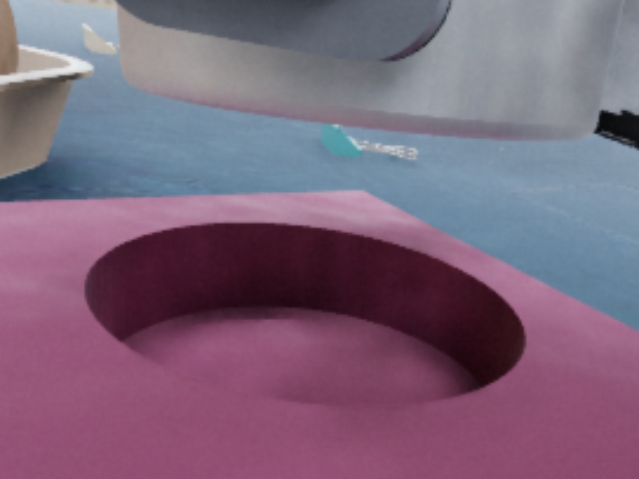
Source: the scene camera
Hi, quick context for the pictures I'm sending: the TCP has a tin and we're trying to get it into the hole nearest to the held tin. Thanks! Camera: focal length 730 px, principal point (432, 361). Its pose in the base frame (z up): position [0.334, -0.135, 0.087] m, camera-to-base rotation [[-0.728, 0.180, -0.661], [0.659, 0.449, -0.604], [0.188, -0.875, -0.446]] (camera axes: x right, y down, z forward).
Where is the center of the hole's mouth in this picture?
(318, 293)
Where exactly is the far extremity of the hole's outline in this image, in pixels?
(329, 229)
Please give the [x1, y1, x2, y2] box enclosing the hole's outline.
[86, 222, 524, 406]
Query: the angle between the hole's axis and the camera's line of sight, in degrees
67
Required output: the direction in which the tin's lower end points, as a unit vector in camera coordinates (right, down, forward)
[-0.11, 0.92, 0.38]
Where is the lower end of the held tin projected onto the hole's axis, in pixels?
(343, 104)
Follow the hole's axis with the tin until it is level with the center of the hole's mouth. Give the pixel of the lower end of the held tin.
(340, 298)
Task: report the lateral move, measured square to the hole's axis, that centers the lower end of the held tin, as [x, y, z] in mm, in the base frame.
[1.7, -1.9, 0.0]
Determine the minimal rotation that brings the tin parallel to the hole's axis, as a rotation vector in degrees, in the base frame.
[-6, 0, 0]
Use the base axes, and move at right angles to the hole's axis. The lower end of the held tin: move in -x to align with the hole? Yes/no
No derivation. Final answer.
no
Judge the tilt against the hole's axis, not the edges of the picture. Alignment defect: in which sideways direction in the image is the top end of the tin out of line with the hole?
Left
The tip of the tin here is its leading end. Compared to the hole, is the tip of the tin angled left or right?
Right.
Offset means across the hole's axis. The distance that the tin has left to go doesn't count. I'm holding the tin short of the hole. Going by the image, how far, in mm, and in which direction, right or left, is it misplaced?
3 mm, right
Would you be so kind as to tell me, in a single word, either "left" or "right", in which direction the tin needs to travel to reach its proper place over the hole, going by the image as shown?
left
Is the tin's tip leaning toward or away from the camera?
It's leaning toward the camera.
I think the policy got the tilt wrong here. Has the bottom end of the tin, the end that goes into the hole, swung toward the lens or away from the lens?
toward
